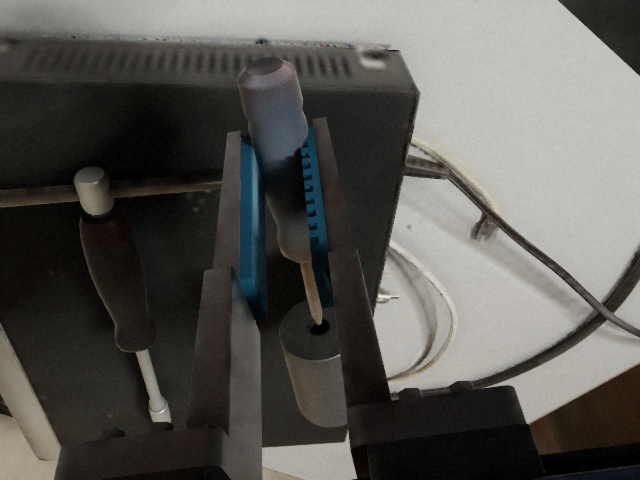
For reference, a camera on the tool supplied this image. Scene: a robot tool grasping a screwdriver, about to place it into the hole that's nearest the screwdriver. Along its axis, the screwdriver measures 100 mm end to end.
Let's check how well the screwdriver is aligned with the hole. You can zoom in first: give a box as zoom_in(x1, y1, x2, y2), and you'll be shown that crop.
zoom_in(270, 240, 370, 340)
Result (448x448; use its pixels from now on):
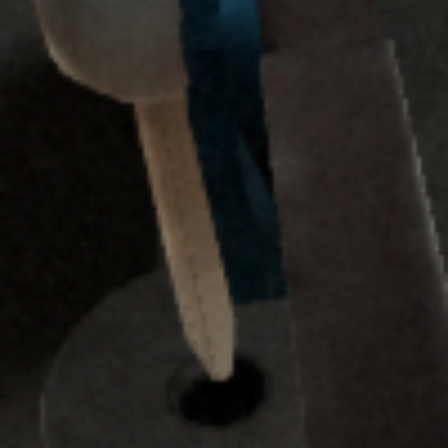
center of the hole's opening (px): x=219, y=389
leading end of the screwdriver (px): x=220, y=374
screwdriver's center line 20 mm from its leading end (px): x=184, y=211
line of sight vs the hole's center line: 39°
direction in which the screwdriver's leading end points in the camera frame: [0.13, 0.71, 0.69]
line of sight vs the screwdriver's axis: 38°

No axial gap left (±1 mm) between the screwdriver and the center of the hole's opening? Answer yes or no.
no
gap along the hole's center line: 4.7 mm
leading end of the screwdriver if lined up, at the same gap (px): x=212, y=353
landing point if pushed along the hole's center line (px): x=227, y=410

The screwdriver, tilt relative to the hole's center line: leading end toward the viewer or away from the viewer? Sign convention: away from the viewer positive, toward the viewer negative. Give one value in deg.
1

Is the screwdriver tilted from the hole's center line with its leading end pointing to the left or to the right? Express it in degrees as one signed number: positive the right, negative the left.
1

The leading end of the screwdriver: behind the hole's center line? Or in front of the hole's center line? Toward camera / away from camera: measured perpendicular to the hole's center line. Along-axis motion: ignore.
in front

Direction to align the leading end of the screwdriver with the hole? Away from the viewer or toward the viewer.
away

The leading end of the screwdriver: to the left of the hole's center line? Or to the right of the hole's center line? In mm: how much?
right, 0.3 mm
